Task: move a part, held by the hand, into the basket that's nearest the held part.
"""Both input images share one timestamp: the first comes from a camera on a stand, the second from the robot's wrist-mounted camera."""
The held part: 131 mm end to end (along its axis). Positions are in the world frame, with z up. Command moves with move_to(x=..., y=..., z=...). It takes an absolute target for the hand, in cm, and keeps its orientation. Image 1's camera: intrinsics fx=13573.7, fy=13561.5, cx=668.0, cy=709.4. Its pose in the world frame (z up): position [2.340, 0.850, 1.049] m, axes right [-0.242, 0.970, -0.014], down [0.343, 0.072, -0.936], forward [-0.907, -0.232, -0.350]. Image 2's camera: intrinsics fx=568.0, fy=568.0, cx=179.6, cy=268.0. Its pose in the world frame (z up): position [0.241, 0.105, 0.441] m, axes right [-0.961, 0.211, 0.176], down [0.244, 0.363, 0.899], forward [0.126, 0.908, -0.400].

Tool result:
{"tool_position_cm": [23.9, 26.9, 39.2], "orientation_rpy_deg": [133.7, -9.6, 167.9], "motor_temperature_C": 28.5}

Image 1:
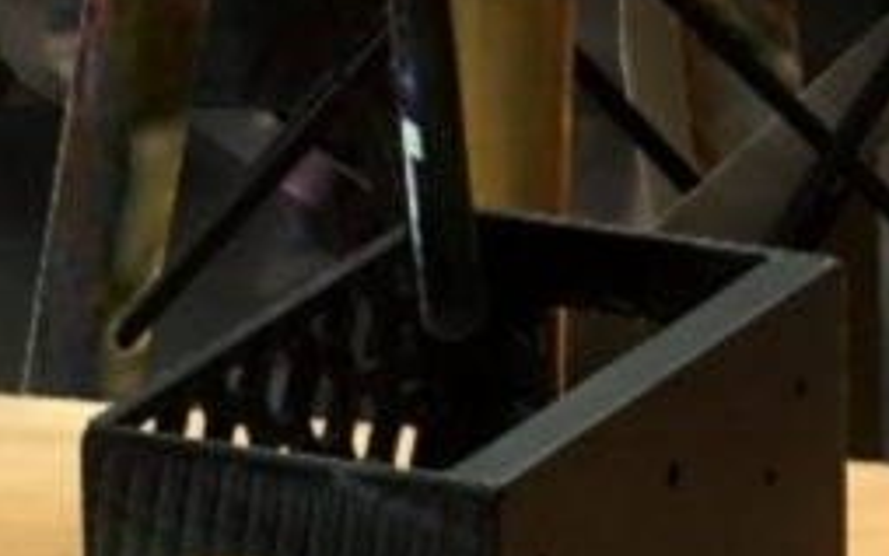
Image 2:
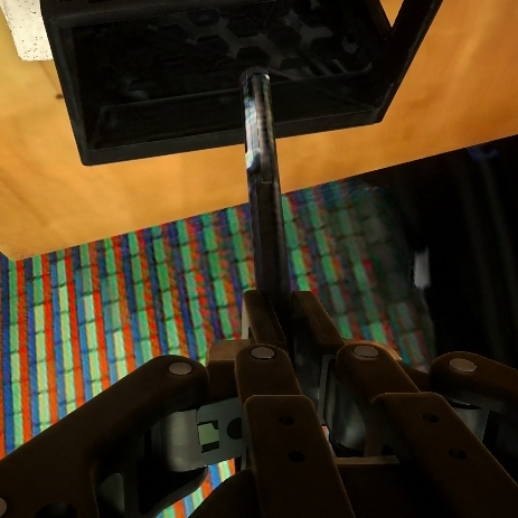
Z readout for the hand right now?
39.2
